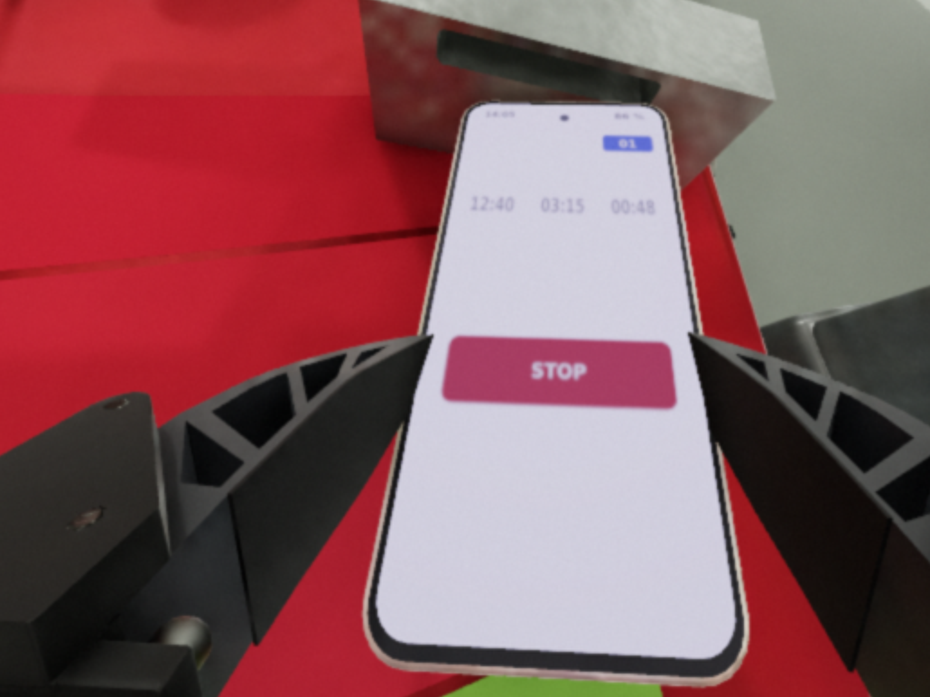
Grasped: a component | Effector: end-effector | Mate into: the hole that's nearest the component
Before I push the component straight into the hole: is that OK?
No. Swing the component's tail end 7.9° away from the camera, pivoting on its leading end. Roll it 16.1° clockwise, as seen from its tail end. Shift the component 5.5 mm left and 14.9 mm toward the camera. Then guide it straight in.
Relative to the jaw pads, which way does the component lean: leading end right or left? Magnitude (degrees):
Right, 0.3°
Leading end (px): (564, 109)
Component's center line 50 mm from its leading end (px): (562, 208)
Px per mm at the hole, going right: 2.7
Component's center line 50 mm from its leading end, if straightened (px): (561, 219)
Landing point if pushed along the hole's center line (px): (564, 102)
